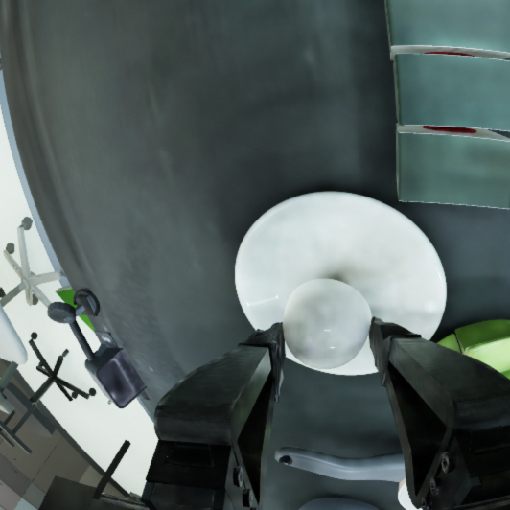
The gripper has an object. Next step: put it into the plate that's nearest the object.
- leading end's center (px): (328, 314)
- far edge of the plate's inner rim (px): (315, 364)
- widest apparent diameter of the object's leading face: 85 px
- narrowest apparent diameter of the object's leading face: 67 px
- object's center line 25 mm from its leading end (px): (317, 352)
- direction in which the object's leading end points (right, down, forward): [0.22, -0.56, 0.80]
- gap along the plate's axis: 0.0075 m
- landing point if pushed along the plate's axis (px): (331, 304)

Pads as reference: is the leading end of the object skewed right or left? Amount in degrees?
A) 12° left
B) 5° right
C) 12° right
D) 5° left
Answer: C

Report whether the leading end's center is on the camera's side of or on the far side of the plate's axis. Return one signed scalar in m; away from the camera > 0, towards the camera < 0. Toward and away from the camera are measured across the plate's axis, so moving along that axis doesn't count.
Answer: 0.0035

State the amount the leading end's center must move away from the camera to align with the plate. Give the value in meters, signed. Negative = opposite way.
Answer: -0.0035
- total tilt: 1°
